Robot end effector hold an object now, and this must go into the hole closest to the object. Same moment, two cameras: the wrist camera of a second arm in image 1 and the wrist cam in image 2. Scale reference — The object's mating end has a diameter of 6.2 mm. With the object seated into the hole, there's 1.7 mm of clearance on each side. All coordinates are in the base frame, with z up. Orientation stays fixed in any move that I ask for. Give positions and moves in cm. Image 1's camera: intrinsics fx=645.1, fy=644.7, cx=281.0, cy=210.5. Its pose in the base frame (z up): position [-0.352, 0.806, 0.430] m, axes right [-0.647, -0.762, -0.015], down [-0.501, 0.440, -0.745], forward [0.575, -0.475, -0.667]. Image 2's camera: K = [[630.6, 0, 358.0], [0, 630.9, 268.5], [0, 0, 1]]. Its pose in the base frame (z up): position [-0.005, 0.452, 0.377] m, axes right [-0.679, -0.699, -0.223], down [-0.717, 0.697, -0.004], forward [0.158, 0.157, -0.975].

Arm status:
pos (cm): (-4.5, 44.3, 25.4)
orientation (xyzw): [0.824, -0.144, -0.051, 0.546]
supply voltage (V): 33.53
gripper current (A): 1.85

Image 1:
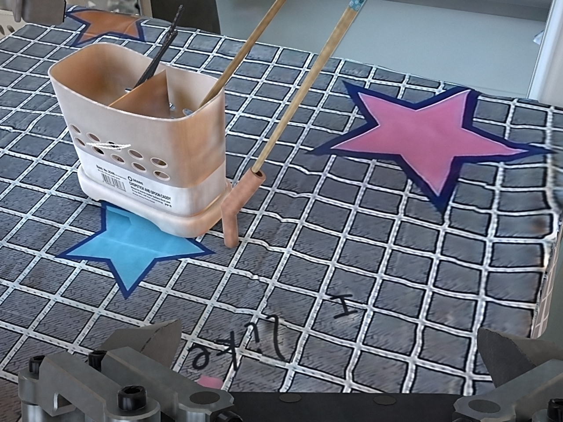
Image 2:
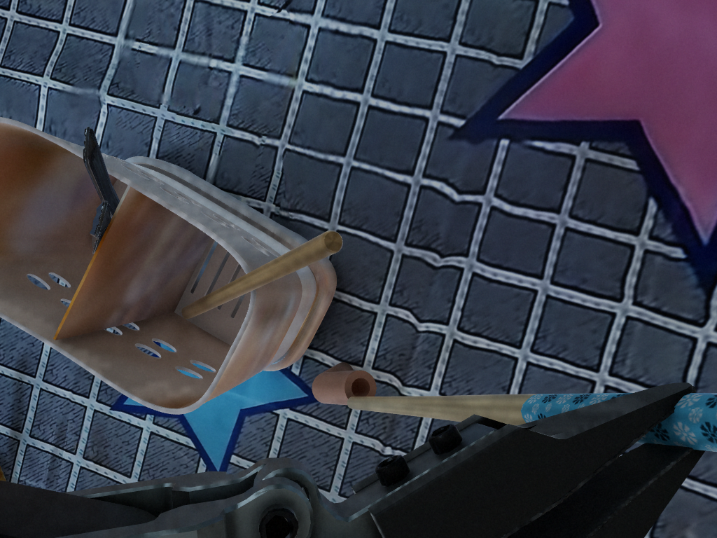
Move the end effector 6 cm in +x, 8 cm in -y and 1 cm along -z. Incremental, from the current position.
(6.0, -8.0, -1.0)

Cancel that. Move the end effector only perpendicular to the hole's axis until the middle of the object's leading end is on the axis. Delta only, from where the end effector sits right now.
(0.2, -0.7, -0.4)
